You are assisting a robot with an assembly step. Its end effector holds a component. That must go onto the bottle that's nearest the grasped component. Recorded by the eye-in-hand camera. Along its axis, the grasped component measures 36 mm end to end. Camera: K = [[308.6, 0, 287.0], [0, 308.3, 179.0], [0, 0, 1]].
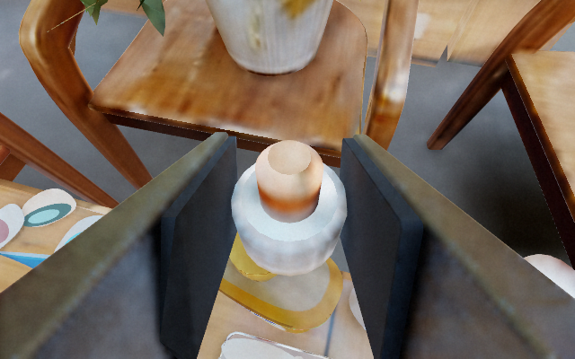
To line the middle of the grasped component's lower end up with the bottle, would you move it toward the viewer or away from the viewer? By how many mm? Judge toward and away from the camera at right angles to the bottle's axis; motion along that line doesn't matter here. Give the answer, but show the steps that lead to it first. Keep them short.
Bottom at [289, 225], bottle at [257, 243]
Gap along the axis ≈ 31.7 mm
Pushed straight on, it lands at [290, 251]
Its miss has a component of 14.9 px toward the viewer
Scale that way ≈ 2.42 px/mm
Offset = 14.9 / 2.42 = 6.2 mm
=> Away, 6.2 mm

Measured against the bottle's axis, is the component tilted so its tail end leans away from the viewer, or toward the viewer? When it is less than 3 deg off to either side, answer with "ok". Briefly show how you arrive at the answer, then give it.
Bottom at [289, 225]
30 mm back along its center line: [289, 172]
If it were straight, that would be at [288, 183]
The difference has a component of 10.5 px away from the viewer
At about 3.9 px/mm, that's 10.5 / 3.9 = 2.7 mm
Its tail end leans asin(2.7 / 30) = 5° that way, so its bottom points toward the viewer
=> Away
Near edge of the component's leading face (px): [301, 274]
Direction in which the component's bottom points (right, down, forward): [0.01, 0.54, 0.84]
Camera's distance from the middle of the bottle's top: 13.0 cm
